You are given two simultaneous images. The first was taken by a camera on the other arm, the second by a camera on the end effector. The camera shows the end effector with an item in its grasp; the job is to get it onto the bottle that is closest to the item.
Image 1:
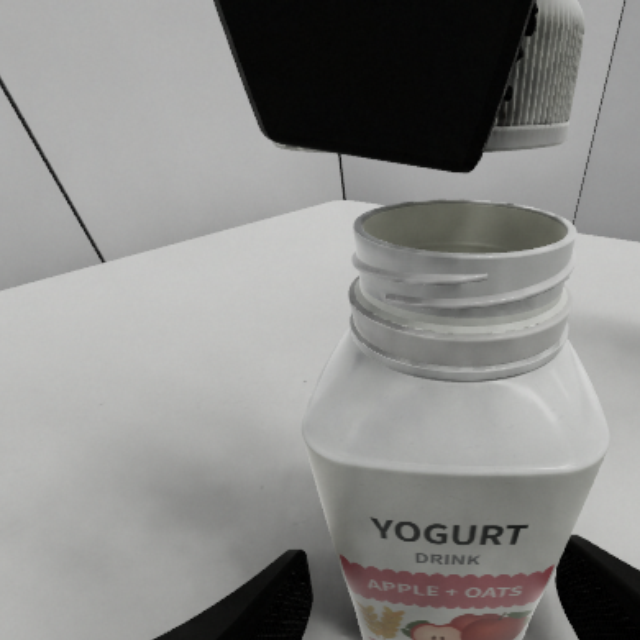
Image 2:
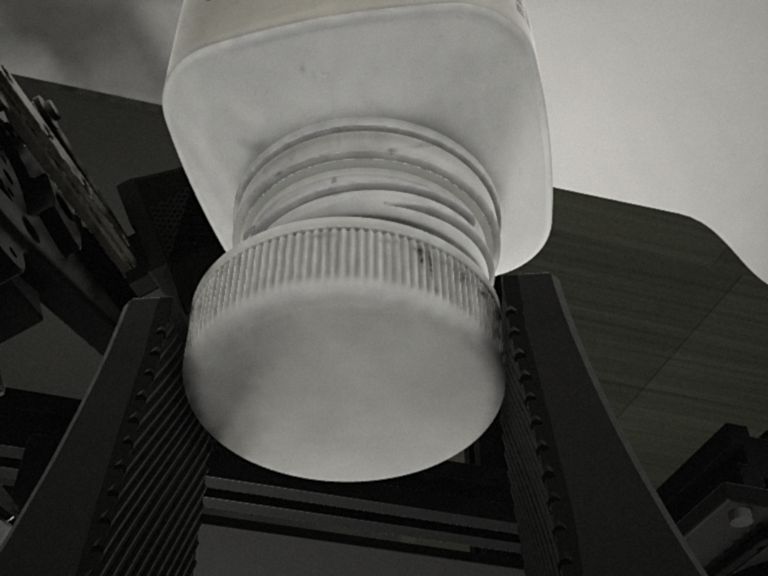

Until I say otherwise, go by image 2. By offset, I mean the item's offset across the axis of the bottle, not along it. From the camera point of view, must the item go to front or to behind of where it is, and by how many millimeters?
To behind, 6 mm
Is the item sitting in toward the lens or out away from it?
in
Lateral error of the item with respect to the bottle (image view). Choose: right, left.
Left
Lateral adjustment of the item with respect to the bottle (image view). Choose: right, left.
Right
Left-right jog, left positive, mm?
-2 mm
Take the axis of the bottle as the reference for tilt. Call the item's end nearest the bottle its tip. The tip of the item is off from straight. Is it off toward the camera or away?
away
